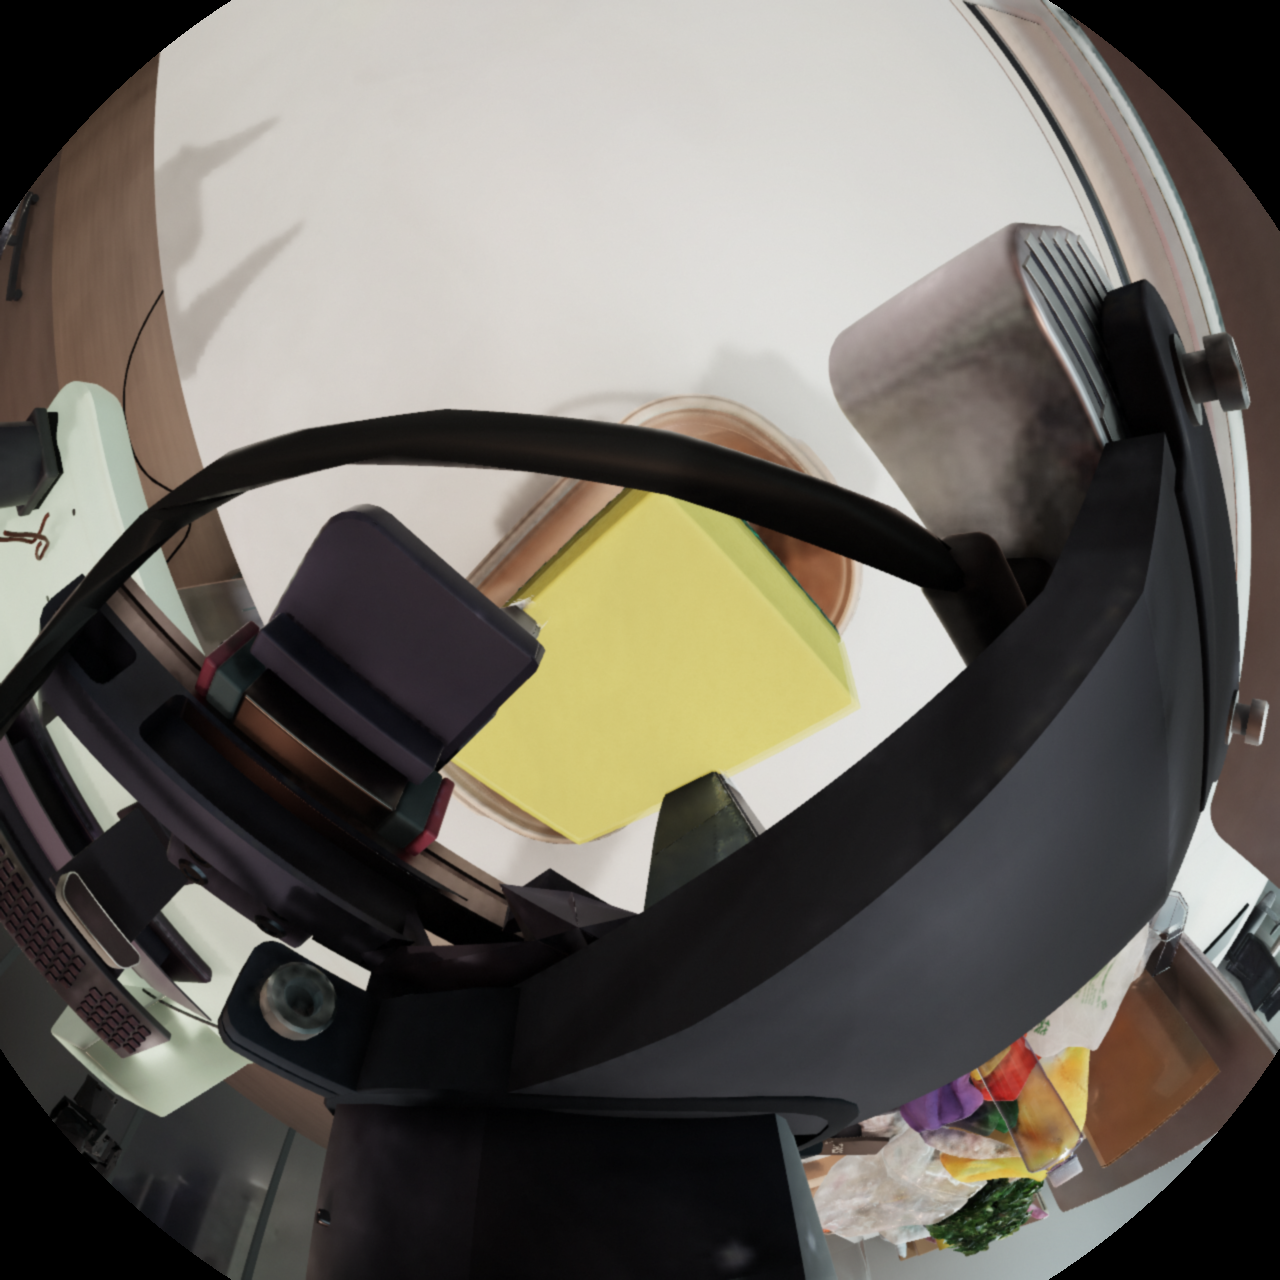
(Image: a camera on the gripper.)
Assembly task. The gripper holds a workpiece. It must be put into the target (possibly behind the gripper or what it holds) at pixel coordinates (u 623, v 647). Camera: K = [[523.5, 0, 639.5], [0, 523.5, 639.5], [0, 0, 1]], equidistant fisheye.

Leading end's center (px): (625, 644)
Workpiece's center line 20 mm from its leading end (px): (613, 689)
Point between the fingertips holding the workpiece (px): (605, 693)
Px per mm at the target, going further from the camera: 2.7
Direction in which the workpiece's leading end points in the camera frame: [0.14, -0.59, 0.79]
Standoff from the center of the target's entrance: 29.2 mm
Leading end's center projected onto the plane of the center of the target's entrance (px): (623, 619)
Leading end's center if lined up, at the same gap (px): (624, 678)
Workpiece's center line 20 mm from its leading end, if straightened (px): (626, 668)
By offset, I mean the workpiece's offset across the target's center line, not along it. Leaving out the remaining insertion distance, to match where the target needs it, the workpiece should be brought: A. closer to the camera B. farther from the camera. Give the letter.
B
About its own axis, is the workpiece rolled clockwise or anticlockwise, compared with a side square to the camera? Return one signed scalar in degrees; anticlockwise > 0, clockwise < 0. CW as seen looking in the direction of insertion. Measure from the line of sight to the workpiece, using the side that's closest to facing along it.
-32.1
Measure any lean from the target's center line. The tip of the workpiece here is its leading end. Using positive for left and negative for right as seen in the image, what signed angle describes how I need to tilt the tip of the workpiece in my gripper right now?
11.1°
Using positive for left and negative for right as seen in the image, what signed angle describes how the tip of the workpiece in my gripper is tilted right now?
-11.1°
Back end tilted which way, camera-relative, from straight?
Away from the camera.
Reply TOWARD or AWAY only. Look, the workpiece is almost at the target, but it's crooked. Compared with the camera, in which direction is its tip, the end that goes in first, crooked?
TOWARD
